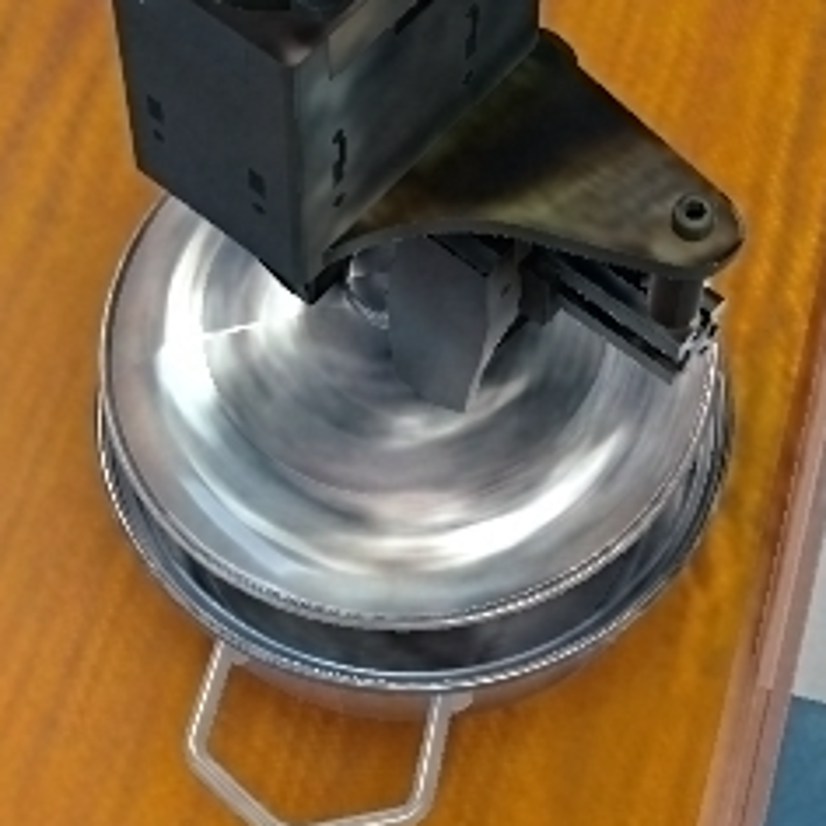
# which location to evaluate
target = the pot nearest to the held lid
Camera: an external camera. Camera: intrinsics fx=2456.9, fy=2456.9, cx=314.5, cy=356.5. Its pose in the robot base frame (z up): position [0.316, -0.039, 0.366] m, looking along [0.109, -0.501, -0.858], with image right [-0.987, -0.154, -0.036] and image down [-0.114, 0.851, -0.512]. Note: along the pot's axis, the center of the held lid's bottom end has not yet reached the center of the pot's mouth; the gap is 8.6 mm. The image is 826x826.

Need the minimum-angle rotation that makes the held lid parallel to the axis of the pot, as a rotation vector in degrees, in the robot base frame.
[3, -2, 0]
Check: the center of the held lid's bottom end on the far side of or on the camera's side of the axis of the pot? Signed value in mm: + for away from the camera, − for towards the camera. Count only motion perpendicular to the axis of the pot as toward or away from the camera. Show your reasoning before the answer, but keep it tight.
Leading end at x=412, y=346, pot at x=412, y=397
Gap along the axis ≈ 8.6 mm
Pushed straight in, it lands at x=412, y=374
Its miss has a component of 22.6 px away from the camera
Scale that way ≈ 5.49 px/mm
Offset = 22.6 / 5.49 = 4.1 mm
=> 4.1
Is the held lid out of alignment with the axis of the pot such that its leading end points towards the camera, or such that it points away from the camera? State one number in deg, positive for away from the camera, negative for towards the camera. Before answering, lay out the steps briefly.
If it were straight, the held lid would be seen about 31° from end-on
It's seen about 28° from end-on
Its top leans 31 - 28 = 3° towards the camera, so its leading end points away from the camera
=> 3
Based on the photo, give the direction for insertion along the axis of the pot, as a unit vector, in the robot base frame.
[0.00, 0.00, -1.00]
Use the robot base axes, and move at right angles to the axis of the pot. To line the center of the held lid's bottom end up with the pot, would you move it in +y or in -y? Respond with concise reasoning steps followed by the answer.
Move right ≈ -0.1 mm, along [-0.99, -0.14, 0.00]
Move away from the camera ≈ -4.1 mm, along [0.14, -0.99, 0.00]
y: -0.1 × -0.14 + -4.1 × -0.99 = 4.1 mm
=> +y
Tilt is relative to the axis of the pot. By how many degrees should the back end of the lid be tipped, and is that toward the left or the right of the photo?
3°, toward the right.
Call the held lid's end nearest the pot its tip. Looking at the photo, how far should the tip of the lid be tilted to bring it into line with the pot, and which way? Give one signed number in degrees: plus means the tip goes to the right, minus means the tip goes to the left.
-3°
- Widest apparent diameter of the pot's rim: 614 px
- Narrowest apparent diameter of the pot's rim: 533 px
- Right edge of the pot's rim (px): x=723, y=396
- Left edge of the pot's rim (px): x=104, y=398
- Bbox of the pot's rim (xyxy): [106, 146, 720, 683]
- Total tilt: 4 deg
